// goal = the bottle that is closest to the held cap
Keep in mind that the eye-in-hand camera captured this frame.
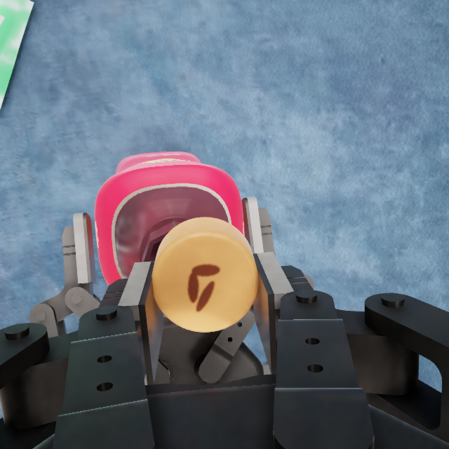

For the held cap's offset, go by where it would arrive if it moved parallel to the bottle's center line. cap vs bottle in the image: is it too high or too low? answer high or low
high
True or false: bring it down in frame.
True
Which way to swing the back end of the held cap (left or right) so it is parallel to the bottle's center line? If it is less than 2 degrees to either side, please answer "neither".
Right
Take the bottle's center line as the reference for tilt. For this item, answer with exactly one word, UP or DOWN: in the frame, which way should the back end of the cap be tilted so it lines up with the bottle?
UP
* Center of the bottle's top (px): (179, 265)
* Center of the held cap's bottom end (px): (204, 264)
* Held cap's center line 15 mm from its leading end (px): (205, 280)
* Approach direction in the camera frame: [-0.15, -0.17, 0.97]
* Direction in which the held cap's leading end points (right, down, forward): [-0.04, -0.22, 0.98]
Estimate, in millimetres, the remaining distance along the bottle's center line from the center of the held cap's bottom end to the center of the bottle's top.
Can't tell exactly from nearly end-on: roughly 1 to 20 mm. A side view would settle it.
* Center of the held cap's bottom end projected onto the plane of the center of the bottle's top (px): (200, 256)
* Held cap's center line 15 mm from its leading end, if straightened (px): (210, 277)
